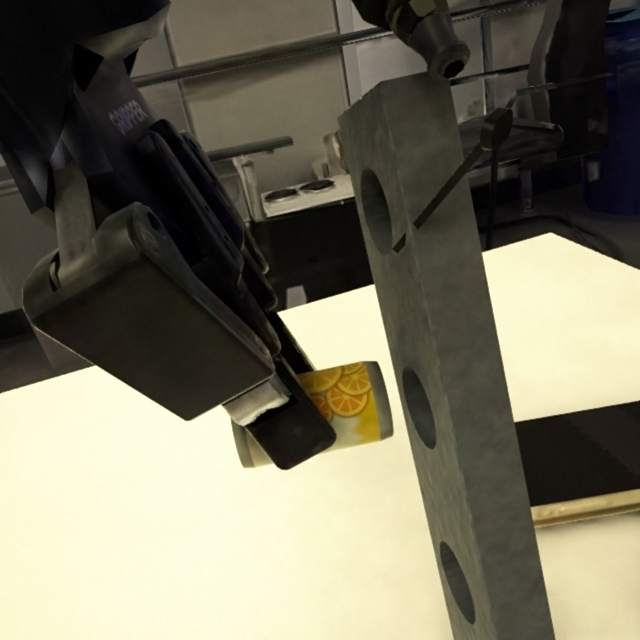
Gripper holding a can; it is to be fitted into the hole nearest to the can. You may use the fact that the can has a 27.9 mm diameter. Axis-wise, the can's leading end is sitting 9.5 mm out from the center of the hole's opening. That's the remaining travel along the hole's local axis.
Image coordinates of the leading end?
[384, 398]
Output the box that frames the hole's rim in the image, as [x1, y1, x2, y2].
[402, 366, 436, 449]
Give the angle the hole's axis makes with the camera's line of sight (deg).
75
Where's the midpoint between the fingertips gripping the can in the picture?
[305, 427]
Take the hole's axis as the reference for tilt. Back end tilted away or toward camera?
away
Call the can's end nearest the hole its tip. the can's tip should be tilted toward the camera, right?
no
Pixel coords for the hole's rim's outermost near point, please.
[430, 404]
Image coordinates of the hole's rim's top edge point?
[405, 366]
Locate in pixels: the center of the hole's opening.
[418, 407]
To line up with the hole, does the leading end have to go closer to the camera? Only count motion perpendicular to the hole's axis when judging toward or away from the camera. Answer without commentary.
Yes
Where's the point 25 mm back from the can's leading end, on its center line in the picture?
[312, 413]
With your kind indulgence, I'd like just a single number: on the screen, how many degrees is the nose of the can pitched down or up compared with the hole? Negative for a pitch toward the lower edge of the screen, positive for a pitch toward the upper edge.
-5°
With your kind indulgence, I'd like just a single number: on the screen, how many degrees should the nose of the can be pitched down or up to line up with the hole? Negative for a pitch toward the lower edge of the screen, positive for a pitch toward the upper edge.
+5°
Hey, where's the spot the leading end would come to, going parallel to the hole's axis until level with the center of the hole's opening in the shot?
[410, 390]
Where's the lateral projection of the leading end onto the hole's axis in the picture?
[392, 415]
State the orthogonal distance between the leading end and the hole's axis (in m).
0.0070
